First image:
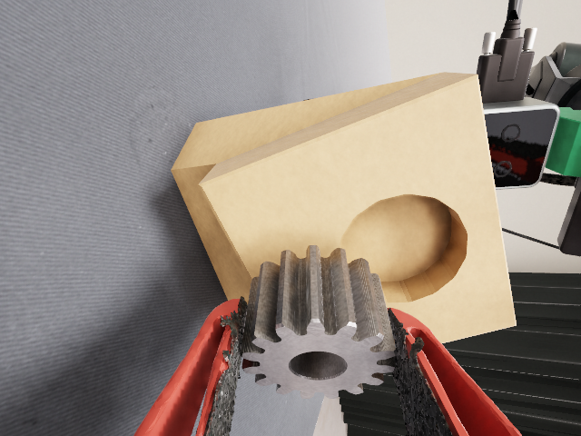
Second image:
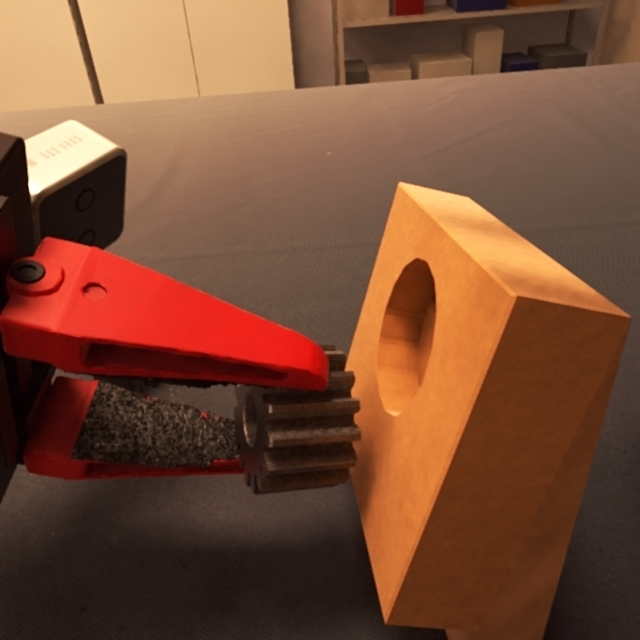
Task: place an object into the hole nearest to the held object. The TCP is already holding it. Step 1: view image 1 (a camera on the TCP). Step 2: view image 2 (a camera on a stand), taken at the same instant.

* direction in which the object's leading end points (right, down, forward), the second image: [0.93, 0.00, 0.36]
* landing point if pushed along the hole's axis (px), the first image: [314, 269]
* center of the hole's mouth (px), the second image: [403, 336]
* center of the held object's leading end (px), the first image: [315, 290]

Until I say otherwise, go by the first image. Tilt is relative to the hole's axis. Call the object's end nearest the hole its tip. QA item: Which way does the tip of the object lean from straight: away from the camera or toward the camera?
The tip leans 13° toward the camera.
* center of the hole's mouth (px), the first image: [401, 253]
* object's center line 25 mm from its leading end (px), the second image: [251, 418]
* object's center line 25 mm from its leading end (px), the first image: [317, 364]
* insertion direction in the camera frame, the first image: [0.04, -0.43, 0.90]
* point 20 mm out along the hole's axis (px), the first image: [420, 289]
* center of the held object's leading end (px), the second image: [332, 413]
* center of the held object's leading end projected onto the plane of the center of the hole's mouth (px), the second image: [370, 419]
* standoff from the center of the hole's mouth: 12.0 mm
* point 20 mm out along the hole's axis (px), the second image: [333, 324]
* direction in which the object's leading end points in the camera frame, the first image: [0.03, -0.63, 0.78]

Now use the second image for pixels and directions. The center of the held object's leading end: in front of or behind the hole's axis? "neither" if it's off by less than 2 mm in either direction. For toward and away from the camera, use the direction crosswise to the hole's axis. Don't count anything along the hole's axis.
behind

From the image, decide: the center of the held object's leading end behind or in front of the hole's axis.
behind

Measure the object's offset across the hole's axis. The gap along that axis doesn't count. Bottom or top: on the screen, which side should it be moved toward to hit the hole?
top

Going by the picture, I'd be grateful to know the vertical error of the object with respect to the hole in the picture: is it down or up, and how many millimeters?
Down, 25.1 mm
